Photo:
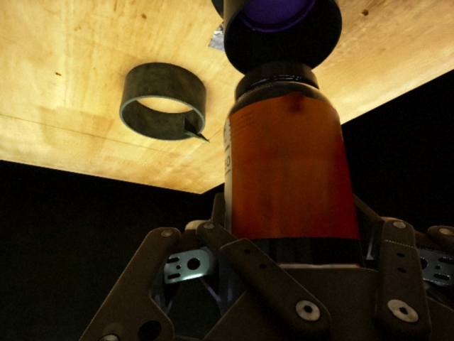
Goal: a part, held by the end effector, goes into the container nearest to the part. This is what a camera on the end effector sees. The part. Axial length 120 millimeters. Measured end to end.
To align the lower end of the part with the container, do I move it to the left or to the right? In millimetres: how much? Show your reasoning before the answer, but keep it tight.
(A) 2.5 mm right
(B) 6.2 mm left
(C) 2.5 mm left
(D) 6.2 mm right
Leading end at (275, 91), container at (280, 43)
Gap along the axis ≈ 35.4 mm
Pushed straight in, it lands at (272, 51)
Its miss has a component of 9.0 px to the left
Scale that way ≈ 1.45 px/mm
Offset = 9.0 / 1.45 = 6.2 mm
Answer: D

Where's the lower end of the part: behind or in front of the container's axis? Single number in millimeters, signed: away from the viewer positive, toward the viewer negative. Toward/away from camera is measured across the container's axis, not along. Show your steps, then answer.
Leading end at (275, 91), container at (280, 43)
Gap along the axis ≈ 35.4 mm
Pushed straight in, it lands at (272, 51)
Its miss has a component of 6.5 px away from the viewer
Scale that way ≈ 1.1 px/mm
Offset = 6.5 / 1.1 = 5.9 mm
Answer: 5.9

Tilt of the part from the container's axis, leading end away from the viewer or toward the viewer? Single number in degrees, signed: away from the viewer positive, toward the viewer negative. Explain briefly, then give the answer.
Leading end at (275, 91)
50 mm back along its center line: (281, 159)
If it were straight, that would be at (280, 159)
The difference has a component of 0.5 px away from the viewer
At about 0.65 px/mm, that's 0.5 / 0.65 = 0.8 mm
Its back end leans asin(0.8 / 50) = 1° that way, so its leading end points toward the viewer
Answer: -1

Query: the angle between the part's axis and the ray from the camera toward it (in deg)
54 degrees

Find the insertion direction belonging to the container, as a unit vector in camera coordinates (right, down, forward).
[0.00, -0.93, 0.36]
